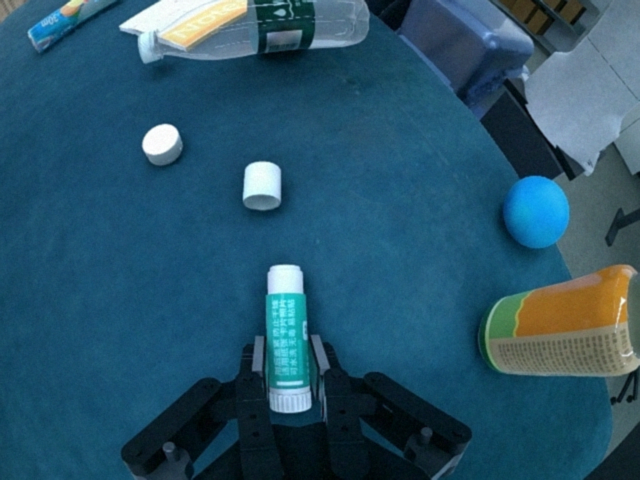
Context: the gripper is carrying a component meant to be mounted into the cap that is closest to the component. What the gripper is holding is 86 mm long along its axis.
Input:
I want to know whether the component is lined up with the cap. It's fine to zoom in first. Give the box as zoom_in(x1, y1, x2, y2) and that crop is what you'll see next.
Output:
zoom_in(140, 150, 400, 410)
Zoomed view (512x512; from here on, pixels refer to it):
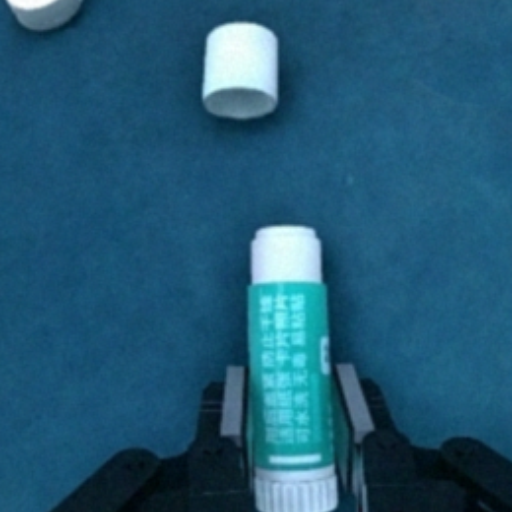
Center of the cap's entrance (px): (239, 104)
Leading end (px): (285, 232)
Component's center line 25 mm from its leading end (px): (287, 312)
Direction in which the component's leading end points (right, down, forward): [-0.05, -0.95, 0.30]
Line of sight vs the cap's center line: 65°
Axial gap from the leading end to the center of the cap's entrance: 43.9 mm
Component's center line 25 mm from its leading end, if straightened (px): (287, 312)
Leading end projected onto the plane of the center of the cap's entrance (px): (284, 104)
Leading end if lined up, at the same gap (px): (237, 232)
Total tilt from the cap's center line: 0°
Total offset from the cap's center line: 15.0 mm
